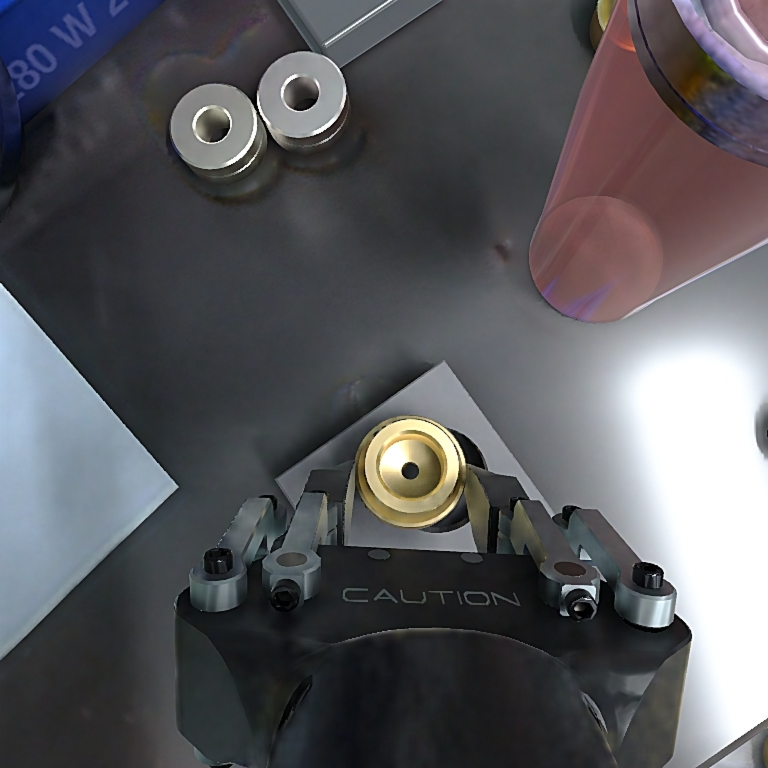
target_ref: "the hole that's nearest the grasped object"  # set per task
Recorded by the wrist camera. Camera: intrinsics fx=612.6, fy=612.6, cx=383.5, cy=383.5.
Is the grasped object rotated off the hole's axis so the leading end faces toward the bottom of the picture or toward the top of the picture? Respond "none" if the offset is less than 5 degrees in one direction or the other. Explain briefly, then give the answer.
Leading end at (408, 475)
20 mm back along its center line: (410, 468)
If it were straight, that would be at (406, 479)
The difference has a component of 11.0 px toward the top of the picture
At about 2.9 px/mm, that's 11.0 / 2.9 = 3.8 mm
Its tail end leans asin(3.8 / 20) = 11° that way, so its leading end points toward the bottom of the picture
Answer: down
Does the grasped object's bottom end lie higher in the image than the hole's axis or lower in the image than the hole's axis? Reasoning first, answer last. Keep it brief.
Leading end at (408, 475), hole at (435, 479)
Gap along the axis ≈ 9.2 mm
Pushed straight in, it lands at (409, 474)
Its miss has a component of 5.1 px toward the top of the picture
Scale that way ≈ 2.57 px/mm
Offset = 5.1 / 2.57 = 2.0 mm
Answer: higher
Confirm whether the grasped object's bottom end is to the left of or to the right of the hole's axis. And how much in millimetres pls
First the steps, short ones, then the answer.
Leading end at (408, 475), hole at (435, 479)
Gap along the axis ≈ 9.2 mm
Pushed straight in, it lands at (409, 474)
Its miss has a component of 26.3 px left
Scale that way ≈ 2.55 px/mm
Offset = 26.3 / 2.55 = 10.3 mm
Answer: left, 10.3 mm
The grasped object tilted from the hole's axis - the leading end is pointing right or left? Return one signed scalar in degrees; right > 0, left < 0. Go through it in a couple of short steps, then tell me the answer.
Leading end at (408, 475)
20 mm back along its center line: (410, 468)
If it were straight, that would be at (406, 479)
The difference has a component of 4.3 px right
At about 2.88 px/mm, that's 4.3 / 2.88 = 1.5 mm
Its tail end leans asin(1.5 / 20) = 4° that way, so its leading end points left
Answer: -4
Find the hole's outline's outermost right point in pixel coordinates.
(489, 479)
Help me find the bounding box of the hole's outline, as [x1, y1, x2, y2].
[383, 426, 489, 532]
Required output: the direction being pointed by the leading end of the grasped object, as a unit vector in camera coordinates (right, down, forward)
[0.00, 0.27, 0.96]
